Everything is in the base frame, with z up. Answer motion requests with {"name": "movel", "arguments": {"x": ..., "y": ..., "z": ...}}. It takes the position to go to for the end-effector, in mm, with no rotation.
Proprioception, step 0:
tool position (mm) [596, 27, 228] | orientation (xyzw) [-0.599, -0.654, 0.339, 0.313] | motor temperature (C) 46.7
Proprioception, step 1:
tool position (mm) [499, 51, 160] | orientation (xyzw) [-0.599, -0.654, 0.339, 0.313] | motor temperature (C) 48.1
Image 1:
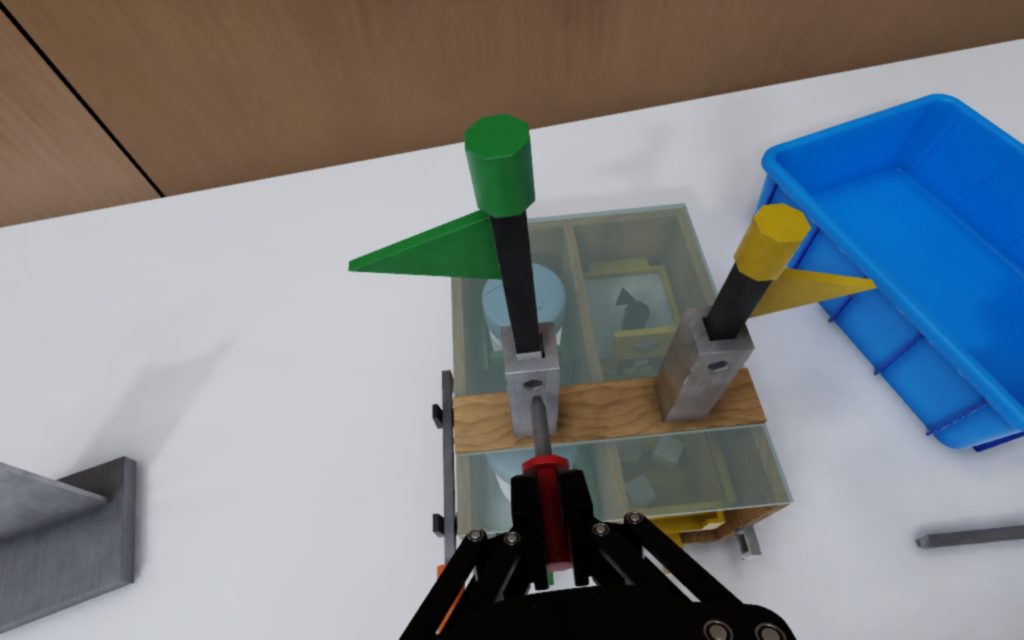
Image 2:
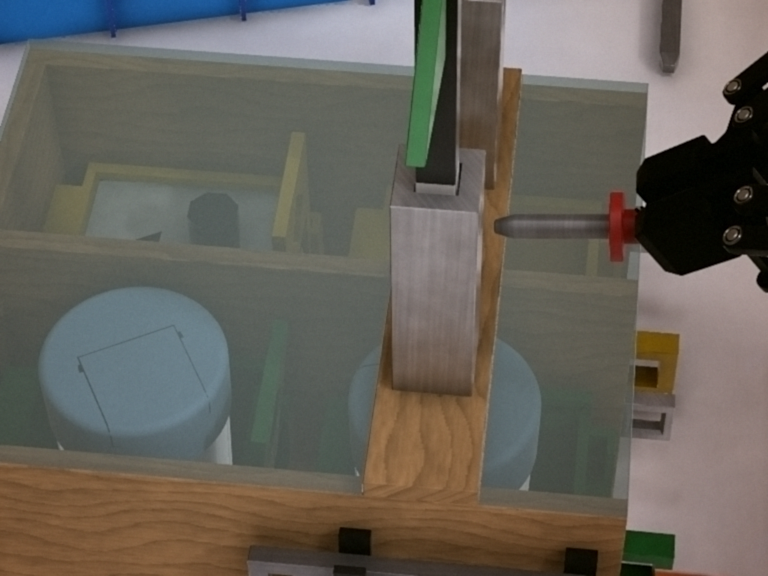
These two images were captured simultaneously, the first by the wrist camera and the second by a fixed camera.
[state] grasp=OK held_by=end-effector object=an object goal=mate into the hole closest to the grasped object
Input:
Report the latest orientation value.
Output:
[-0.599, -0.654, 0.339, 0.313]

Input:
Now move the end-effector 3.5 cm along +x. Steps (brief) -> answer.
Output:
Now at [499, 51, 160]
Move by [35, 0, 0]
x: 499 + 35 = 534
y: 51 + 0 = 51
z: 160 + 0 = 160
=> {"name": "movel", "arguments": {"x": 534, "y": 51, "z": 160}}
